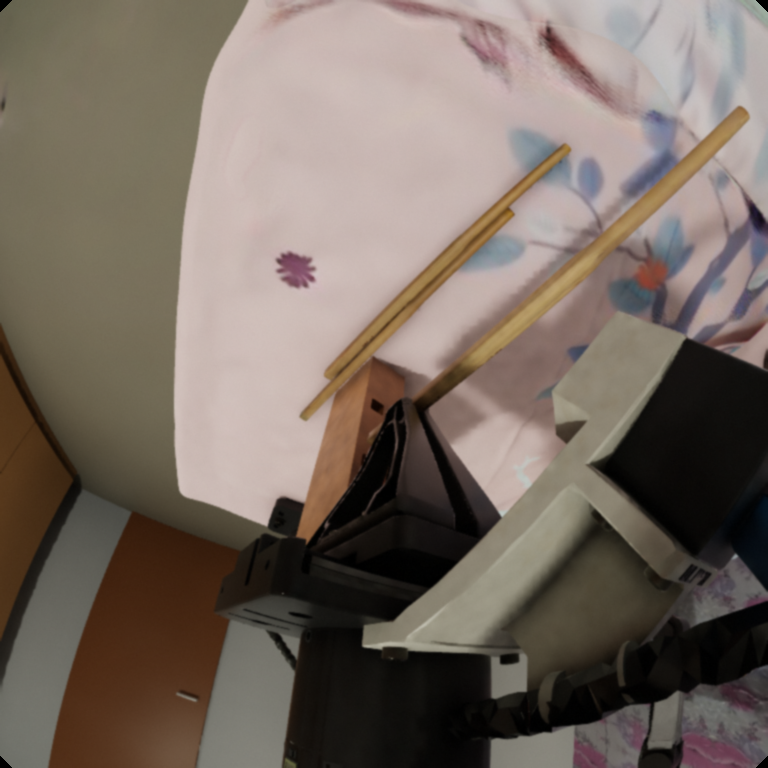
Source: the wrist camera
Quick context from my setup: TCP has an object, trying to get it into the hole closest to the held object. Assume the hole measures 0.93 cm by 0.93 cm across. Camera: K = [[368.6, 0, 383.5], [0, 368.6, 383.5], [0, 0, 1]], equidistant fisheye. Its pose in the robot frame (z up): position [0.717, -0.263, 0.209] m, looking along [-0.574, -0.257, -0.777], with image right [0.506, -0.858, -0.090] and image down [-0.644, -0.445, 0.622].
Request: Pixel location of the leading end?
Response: (372, 440)
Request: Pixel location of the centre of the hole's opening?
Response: (368, 463)
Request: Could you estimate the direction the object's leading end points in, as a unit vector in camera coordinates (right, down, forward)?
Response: [-0.56, 0.54, 0.62]
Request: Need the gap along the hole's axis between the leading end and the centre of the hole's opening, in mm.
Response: 11.1
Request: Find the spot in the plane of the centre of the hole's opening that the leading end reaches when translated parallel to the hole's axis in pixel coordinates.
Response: (359, 451)
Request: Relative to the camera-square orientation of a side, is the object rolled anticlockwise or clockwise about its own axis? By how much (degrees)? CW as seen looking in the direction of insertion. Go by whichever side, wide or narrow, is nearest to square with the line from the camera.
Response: 23.3° anticlockwise
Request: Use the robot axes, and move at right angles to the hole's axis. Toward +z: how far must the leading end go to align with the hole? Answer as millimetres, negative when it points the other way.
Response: 4.3
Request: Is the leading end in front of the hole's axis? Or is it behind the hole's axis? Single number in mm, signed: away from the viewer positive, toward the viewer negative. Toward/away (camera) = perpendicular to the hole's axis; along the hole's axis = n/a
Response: 0.0
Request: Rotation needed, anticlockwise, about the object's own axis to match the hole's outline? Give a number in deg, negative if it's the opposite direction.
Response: 6.9
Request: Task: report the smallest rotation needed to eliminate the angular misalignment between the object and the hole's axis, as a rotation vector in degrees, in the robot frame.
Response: [1, 6, -4]
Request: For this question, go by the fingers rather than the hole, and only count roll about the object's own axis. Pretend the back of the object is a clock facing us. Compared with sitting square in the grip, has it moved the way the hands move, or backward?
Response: It has moved the way the hands move, 10.2°.
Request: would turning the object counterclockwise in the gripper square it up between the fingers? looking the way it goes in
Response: yes
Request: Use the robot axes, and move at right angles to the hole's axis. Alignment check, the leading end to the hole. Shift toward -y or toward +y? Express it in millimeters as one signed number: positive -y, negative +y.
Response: 6.7
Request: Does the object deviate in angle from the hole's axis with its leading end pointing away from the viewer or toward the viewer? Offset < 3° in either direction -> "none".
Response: Away
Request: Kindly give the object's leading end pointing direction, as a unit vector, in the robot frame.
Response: [-0.99, 0.08, -0.10]
